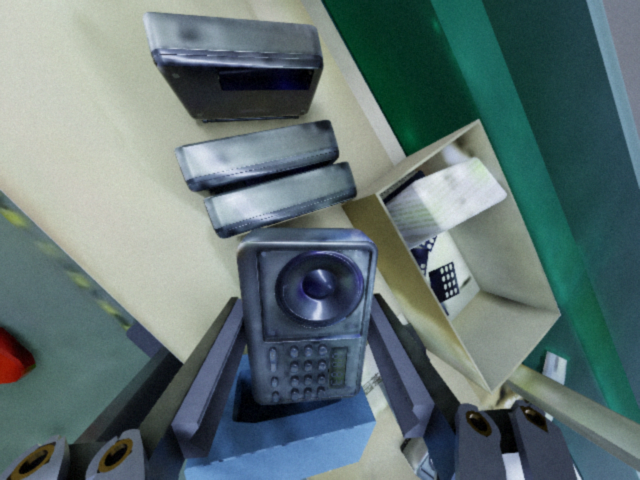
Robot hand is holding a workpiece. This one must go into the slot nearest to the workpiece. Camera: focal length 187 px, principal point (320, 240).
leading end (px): (307, 381)
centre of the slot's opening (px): (289, 386)
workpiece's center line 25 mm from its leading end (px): (307, 354)
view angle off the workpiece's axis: 35.2°
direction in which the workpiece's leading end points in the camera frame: [-0.03, 0.95, 0.30]
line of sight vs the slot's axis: 30.1°
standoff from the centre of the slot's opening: 5.8 mm
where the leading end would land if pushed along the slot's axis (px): (306, 386)
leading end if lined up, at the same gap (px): (290, 381)
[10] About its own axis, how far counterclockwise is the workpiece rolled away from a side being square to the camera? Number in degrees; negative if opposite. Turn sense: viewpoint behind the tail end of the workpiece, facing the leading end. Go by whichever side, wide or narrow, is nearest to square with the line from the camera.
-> 2.2
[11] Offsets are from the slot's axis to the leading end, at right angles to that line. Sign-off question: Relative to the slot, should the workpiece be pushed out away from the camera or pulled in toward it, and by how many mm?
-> In toward the camera, 1.9 mm
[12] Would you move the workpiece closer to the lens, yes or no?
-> Yes
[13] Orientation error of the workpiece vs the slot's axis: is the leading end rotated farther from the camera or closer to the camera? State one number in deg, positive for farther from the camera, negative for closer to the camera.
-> -3.3
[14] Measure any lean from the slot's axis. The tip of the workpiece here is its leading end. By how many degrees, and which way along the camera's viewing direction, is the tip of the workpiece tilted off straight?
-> 3.3° toward the camera
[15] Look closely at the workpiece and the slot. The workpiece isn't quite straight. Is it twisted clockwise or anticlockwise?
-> clockwise
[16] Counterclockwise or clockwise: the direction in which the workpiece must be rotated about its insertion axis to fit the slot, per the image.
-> counterclockwise
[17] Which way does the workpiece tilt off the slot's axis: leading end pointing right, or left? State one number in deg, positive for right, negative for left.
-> 7.2
